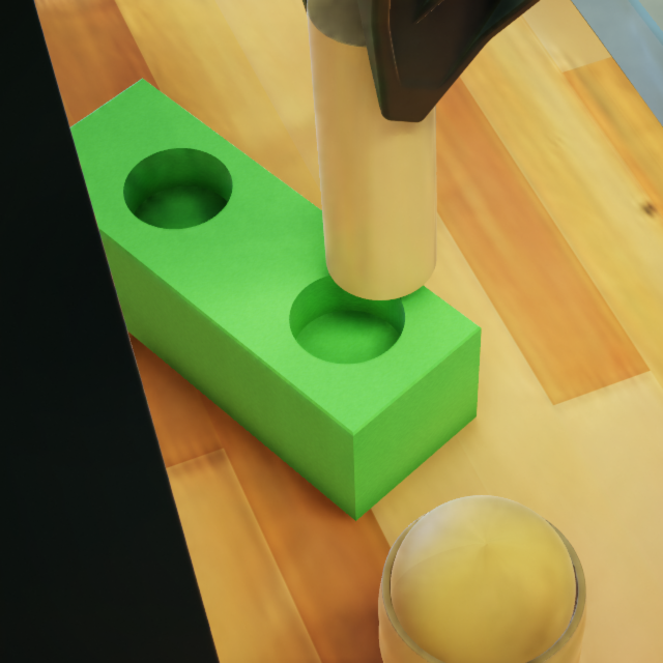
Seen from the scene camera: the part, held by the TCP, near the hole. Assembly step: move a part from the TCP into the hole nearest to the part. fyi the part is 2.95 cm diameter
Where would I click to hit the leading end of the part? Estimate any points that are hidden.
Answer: (381, 257)

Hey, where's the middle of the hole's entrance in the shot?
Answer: (347, 317)

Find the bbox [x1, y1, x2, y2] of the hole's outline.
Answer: [289, 272, 405, 364]

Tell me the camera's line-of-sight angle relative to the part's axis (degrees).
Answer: 40°

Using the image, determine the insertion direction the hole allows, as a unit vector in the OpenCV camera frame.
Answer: [0.03, 0.61, 0.79]

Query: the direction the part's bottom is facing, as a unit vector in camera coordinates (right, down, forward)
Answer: [0.05, 0.62, 0.79]

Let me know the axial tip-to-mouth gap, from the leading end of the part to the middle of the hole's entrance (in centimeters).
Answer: 0.25 cm

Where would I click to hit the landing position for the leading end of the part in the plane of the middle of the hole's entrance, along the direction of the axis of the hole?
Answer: (381, 263)

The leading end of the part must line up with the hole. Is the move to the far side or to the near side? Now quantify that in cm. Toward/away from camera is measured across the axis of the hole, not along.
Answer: Near side, 1.82 cm

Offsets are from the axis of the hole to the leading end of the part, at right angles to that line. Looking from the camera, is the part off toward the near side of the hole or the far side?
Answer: Far side

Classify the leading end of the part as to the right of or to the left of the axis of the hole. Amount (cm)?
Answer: Right, 0.94 cm

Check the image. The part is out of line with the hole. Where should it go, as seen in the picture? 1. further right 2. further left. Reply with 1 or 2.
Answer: 2

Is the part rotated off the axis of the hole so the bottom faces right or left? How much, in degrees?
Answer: Right, 1°
